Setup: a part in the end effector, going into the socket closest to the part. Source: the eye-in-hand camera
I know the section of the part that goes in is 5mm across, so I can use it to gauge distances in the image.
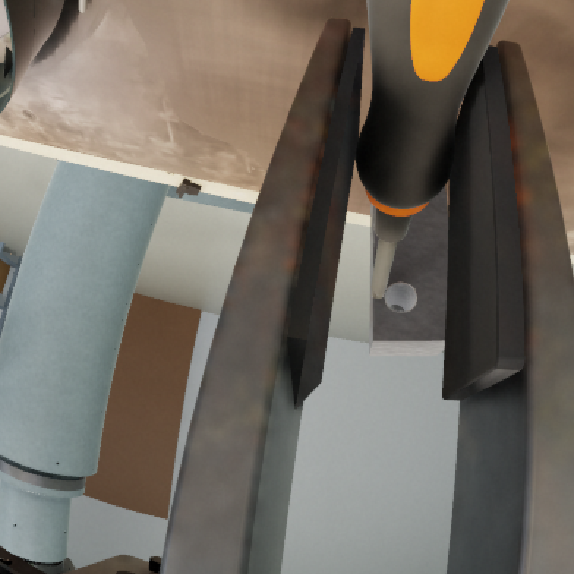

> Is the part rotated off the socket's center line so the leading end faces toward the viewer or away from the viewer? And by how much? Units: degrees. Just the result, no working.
toward, 7°
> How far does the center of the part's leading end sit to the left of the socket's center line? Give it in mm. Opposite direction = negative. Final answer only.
8
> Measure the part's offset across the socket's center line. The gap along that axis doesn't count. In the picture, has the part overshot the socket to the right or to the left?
It has overshot to the left.
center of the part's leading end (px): [376, 296]
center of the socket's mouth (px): [400, 297]
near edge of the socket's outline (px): [397, 311]
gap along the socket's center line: 0 mm
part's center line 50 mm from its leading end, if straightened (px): [386, 241]
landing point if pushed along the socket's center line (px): [376, 296]
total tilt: 7°
